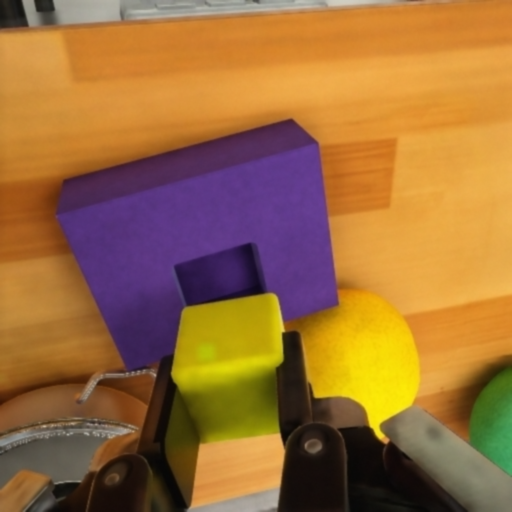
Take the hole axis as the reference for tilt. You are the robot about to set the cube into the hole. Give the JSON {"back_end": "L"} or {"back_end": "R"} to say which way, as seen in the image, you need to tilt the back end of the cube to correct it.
{"back_end": "R"}
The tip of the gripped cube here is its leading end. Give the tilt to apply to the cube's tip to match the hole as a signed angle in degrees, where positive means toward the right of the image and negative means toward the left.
-13°
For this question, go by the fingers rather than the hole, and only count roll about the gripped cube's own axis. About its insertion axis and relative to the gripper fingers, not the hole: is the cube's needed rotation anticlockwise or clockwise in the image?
anticlockwise
